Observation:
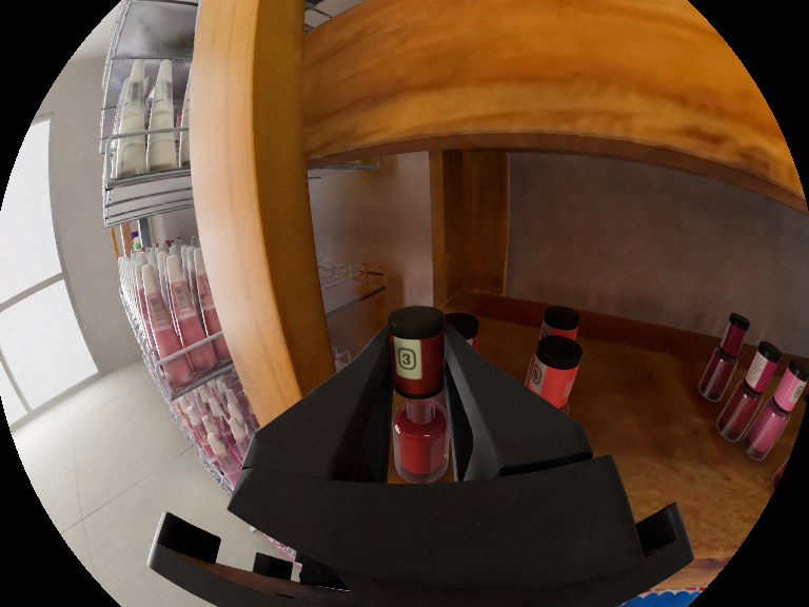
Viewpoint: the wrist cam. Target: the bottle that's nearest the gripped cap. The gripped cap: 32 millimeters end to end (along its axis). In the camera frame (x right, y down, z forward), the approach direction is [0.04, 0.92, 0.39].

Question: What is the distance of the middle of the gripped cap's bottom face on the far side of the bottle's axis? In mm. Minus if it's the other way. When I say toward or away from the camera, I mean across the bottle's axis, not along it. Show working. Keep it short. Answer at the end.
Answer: Bottom at [419, 384], bottle at [420, 396]
Gap along the axis ≈ 8.7 mm
Pushed straight on, it lands at [419, 399]
Its miss has a component of 2.6 px to the near side
Scale that way ≈ 1.48 px/mm
Offset = 2.6 / 1.48 = 1.8 mm
Final answer: -1.8
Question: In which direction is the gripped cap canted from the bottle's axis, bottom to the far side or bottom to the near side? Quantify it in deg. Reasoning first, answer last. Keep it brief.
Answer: Bottom at [419, 384]
30 mm back along its center line: [416, 318]
If it were straight, that would be at [417, 321]
The difference has a component of 2.8 px to the far side
At about 1.18 px/mm, that's 2.8 / 1.18 = 2.4 mm
Its back end leans asin(2.4 / 30) = 5° that way, so its bottom points to the near side
Final answer: 5° to the near side
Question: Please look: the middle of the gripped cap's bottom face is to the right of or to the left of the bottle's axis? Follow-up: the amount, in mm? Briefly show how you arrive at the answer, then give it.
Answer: Bottom at [419, 384], bottle at [420, 396]
Gap along the axis ≈ 8.7 mm
Pushed straight on, it lands at [419, 399]
Its miss has a component of 1.3 px left
Scale that way ≈ 2.25 px/mm
Offset = 1.3 / 2.25 = 0.6 mm
Final answer: 0.6 mm left
